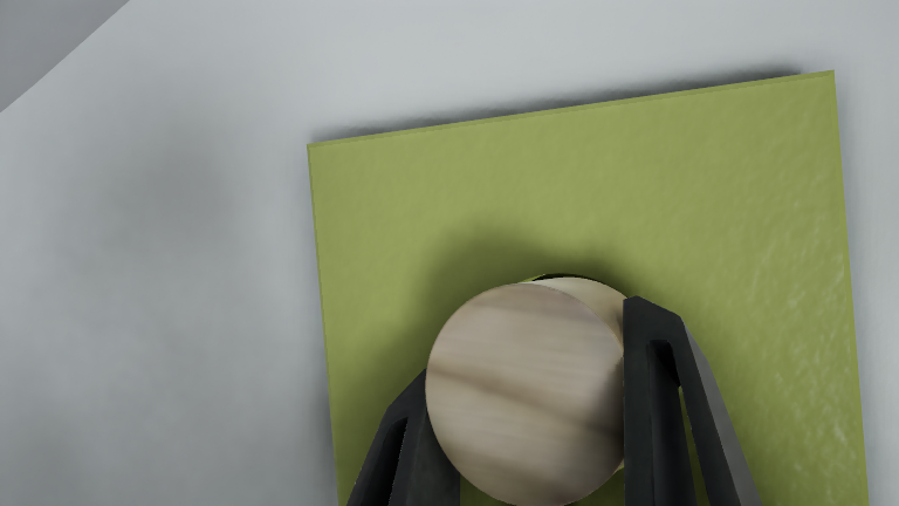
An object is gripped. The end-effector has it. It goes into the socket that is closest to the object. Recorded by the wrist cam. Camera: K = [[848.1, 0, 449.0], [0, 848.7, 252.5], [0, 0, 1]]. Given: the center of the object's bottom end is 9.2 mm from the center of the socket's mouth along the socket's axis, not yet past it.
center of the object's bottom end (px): (570, 373)
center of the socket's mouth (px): (562, 377)
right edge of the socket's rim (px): (669, 385)
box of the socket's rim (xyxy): [465, 274, 668, 481]
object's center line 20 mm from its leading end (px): (527, 394)
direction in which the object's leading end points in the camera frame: [0.43, -0.02, 0.90]
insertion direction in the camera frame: [0.36, -0.04, 0.93]
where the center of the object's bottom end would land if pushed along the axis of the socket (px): (582, 364)
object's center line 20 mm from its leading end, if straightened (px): (538, 398)
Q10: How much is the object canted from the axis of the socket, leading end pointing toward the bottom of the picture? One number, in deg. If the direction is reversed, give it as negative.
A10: +1
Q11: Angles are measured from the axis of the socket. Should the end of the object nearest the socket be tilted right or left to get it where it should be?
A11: left
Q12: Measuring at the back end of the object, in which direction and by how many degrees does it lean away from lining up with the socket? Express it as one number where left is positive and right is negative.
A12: +5°
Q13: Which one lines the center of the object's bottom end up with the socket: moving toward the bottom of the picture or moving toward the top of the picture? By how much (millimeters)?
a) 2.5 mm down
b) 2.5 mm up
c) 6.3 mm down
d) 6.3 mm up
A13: a
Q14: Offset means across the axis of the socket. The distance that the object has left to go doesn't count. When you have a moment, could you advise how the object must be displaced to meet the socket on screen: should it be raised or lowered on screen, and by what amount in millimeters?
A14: Lowered, 2.5 mm
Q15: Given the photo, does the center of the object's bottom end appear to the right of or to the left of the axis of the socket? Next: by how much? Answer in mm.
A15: right, 3.6 mm
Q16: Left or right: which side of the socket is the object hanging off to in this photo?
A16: right
